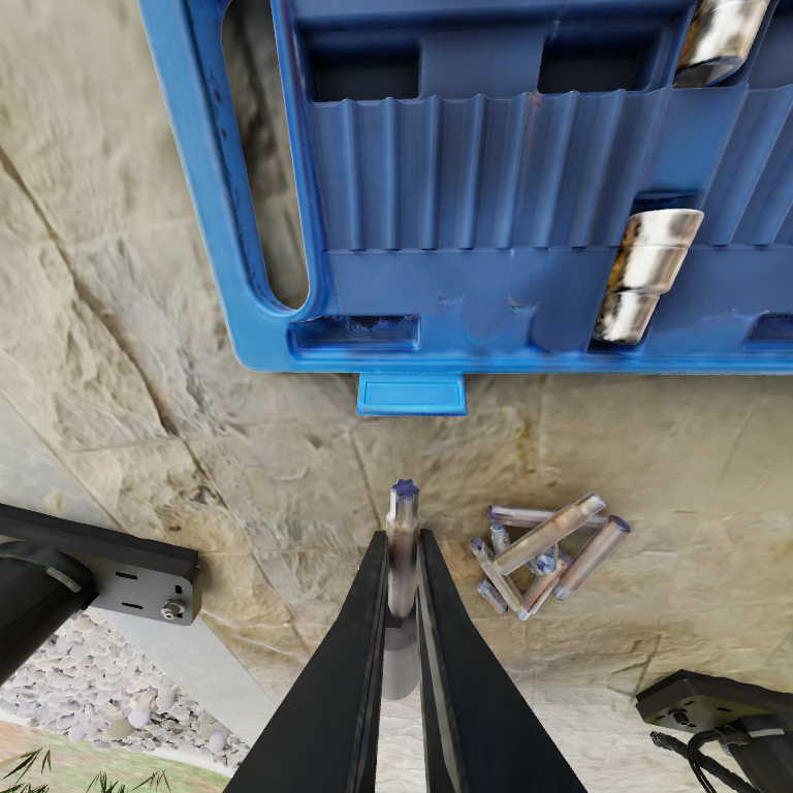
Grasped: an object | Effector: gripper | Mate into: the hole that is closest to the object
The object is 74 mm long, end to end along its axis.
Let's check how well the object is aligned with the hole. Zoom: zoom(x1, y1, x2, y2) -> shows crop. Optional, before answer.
zoom(350, 550, 480, 680)
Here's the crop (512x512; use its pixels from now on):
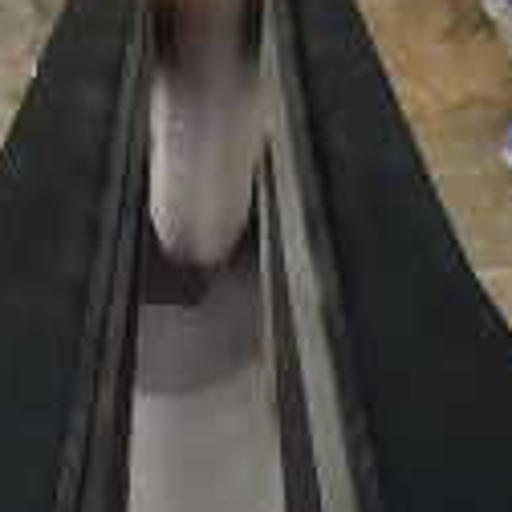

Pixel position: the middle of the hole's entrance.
(170, 236)

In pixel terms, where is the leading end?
(198, 214)

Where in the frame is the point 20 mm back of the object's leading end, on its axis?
(201, 124)

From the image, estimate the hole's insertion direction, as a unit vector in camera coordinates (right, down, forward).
[0.01, 0.91, 0.42]

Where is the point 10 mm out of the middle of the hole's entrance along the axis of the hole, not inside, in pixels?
(169, 182)

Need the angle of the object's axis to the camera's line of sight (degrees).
21

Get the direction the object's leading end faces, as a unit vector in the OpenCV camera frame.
[-0.01, 0.86, 0.51]

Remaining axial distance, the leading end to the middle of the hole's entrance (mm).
0.8 mm

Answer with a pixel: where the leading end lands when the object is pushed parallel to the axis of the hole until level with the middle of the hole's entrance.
(198, 218)

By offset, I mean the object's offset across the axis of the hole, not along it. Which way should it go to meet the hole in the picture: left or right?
Left

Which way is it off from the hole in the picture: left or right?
Right

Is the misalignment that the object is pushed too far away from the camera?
Yes

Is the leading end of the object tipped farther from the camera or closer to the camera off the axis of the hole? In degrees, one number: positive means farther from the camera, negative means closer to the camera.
6

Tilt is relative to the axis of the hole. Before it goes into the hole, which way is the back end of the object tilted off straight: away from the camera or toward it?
The back end is tilted 6° toward the camera.
